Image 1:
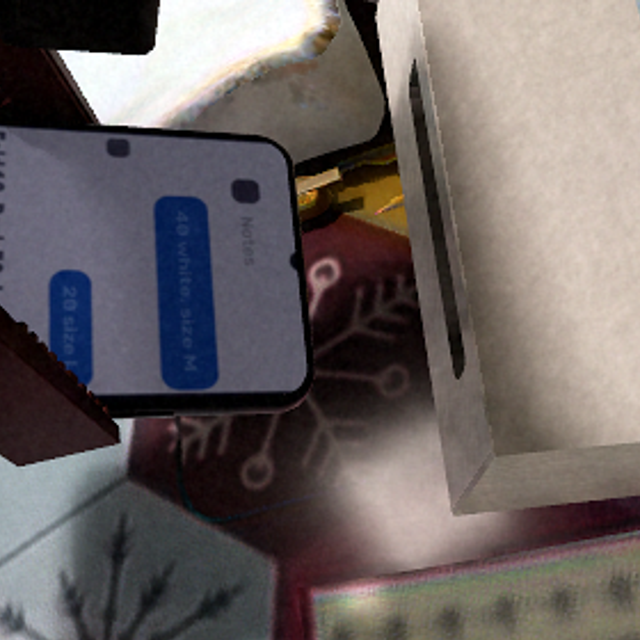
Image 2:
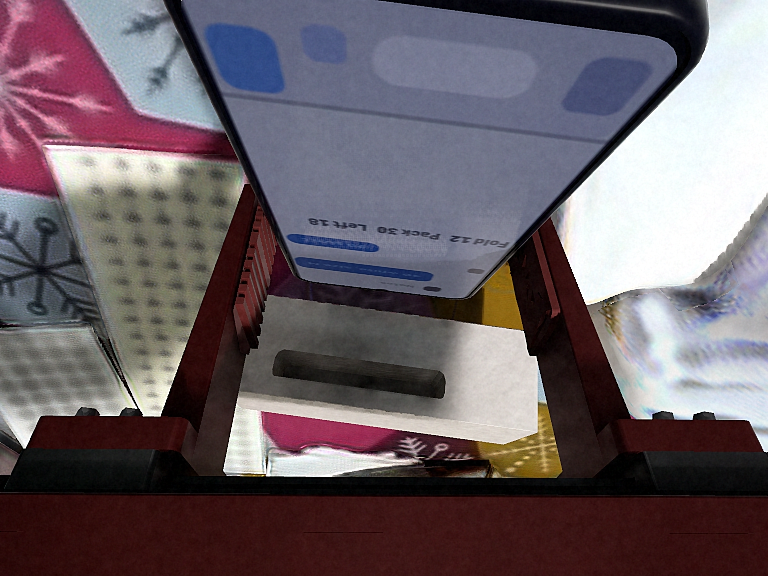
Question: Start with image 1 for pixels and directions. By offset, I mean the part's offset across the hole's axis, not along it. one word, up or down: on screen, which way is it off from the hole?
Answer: down
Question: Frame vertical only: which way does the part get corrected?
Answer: Toward the top
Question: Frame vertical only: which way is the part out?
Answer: Toward the bottom
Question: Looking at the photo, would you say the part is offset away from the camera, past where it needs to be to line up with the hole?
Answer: Yes
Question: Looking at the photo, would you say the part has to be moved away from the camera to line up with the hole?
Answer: No
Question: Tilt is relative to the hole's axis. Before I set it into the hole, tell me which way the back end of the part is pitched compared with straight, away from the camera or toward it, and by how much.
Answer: Toward the camera by 7°
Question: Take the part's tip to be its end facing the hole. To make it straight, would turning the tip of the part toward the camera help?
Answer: Yes
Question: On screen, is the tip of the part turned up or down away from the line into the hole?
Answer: down
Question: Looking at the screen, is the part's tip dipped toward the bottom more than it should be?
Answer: Yes
